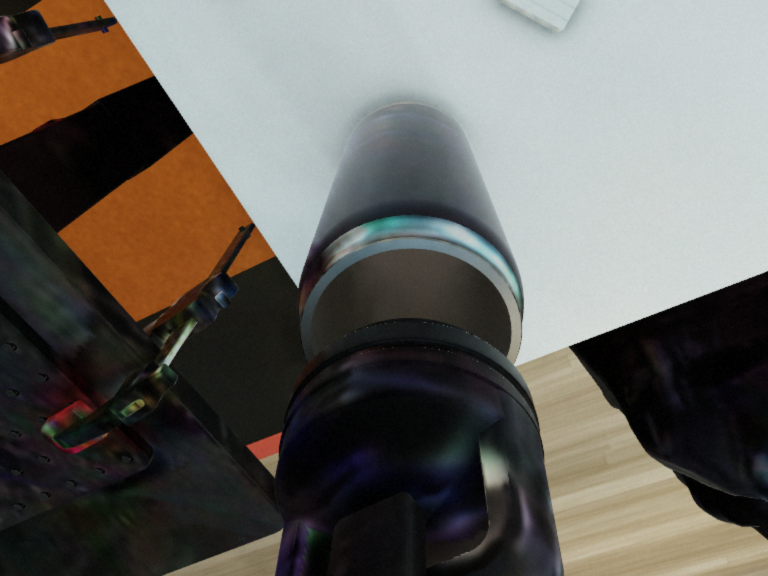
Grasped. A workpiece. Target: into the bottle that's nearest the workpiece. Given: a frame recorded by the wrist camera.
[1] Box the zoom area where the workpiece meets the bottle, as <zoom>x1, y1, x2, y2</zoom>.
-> <zoom>200, 136, 640, 576</zoom>
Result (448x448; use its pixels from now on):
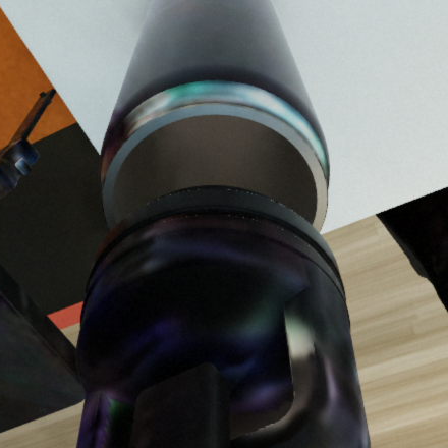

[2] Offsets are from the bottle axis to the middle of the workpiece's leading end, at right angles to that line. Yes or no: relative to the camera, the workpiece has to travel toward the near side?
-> Yes

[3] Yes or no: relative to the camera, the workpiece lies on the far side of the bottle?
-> Yes

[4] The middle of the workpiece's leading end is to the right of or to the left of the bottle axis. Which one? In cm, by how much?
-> 0.0 cm
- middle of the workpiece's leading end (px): (214, 278)
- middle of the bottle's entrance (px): (214, 206)
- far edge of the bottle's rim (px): (215, 285)
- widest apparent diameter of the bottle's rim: 205 px
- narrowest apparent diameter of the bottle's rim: 170 px
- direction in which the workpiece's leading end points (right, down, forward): [0.05, -0.47, 0.88]
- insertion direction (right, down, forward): [0.03, -0.49, 0.87]
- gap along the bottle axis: 2.1 cm
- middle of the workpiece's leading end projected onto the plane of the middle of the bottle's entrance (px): (213, 237)
